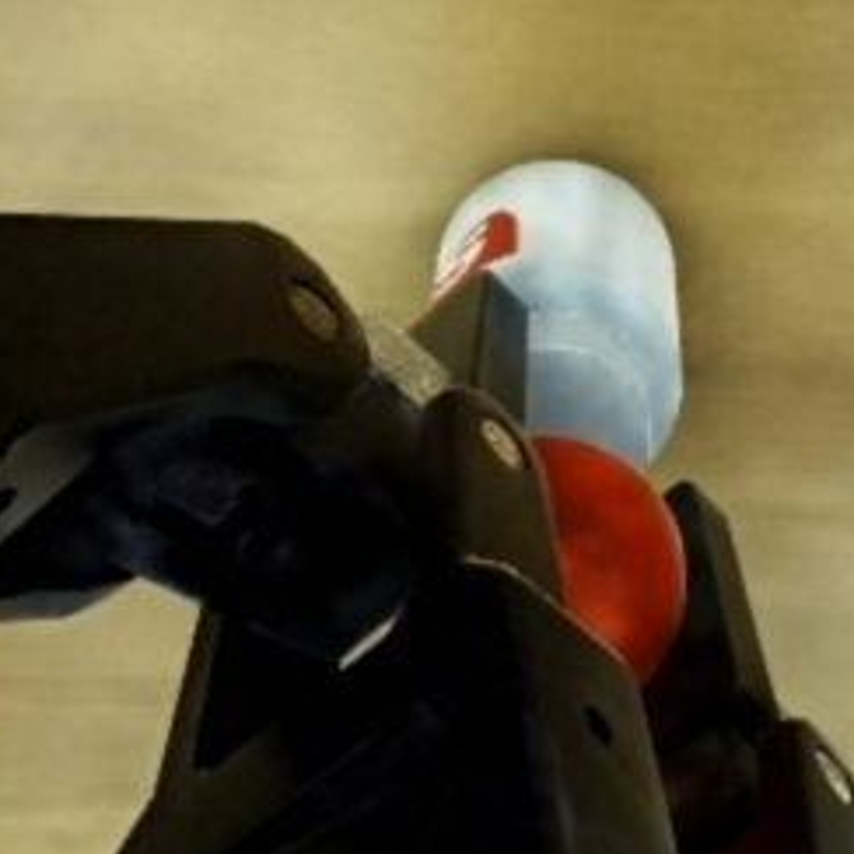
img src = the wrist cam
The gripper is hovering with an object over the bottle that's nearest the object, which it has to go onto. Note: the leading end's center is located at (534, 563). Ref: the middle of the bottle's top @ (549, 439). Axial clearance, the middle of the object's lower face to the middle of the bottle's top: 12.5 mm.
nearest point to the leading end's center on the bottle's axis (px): (546, 502)
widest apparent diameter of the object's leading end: 298 px
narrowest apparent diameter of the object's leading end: 253 px

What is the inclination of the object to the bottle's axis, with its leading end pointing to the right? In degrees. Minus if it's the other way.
-1
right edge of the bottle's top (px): (651, 444)
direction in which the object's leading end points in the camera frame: [-0.02, -0.32, 0.95]
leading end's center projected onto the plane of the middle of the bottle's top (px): (538, 496)

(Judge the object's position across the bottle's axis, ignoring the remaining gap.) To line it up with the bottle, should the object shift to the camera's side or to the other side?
the camera's side

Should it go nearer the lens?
Yes
